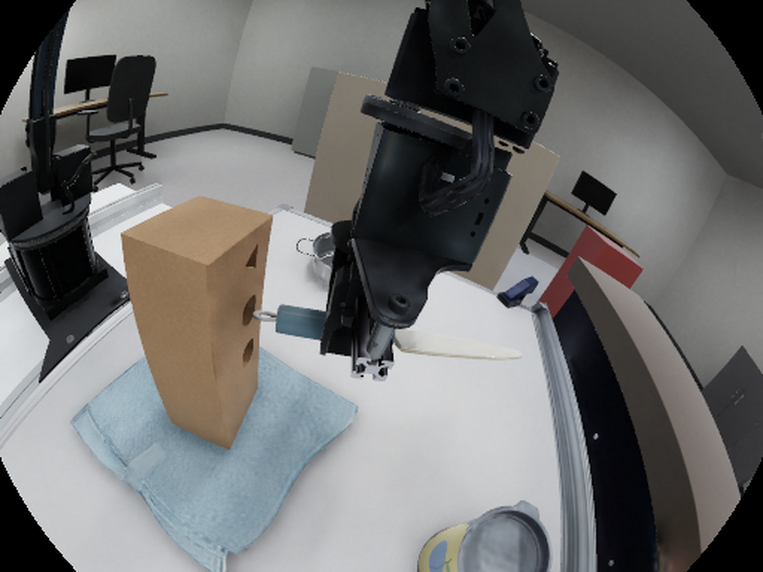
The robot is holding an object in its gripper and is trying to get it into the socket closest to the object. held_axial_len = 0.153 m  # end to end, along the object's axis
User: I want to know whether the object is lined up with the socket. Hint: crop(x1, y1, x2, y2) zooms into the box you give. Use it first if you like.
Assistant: crop(210, 240, 360, 390)
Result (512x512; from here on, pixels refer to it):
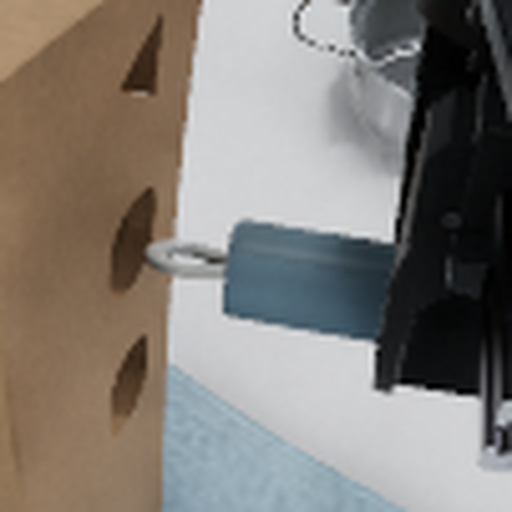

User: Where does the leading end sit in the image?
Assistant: (145, 250)

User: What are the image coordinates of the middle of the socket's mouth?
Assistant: (132, 245)

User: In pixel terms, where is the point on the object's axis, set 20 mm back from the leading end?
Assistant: (278, 276)

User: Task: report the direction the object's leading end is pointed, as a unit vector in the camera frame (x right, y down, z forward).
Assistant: [-0.96, -0.18, -0.21]

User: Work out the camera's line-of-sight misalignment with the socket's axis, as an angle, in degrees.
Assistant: 72°

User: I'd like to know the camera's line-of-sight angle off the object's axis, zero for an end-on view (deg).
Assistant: 78°

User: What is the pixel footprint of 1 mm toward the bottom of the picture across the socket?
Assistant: 6.9

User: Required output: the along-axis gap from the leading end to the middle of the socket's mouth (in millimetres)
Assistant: 2 mm

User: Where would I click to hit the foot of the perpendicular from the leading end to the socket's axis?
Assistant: (145, 249)

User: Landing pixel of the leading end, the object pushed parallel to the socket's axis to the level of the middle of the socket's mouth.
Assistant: (132, 246)

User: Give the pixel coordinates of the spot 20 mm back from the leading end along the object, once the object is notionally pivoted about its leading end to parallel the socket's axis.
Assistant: (273, 294)

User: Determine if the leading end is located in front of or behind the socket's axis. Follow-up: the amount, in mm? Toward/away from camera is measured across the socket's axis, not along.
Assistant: Hard to tell from this view: probably between 4 mm in front and 7 mm behind. A closer look or another angle would help.

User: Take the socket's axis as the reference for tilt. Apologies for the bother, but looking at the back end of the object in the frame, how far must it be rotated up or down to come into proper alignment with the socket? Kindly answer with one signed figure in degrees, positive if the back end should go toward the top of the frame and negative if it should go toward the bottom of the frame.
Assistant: -8°

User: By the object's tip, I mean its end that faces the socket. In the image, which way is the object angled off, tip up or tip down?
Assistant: Tip down

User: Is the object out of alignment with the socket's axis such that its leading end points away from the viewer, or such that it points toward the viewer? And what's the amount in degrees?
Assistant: toward, 5°

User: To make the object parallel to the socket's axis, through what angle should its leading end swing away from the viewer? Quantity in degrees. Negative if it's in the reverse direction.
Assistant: +5
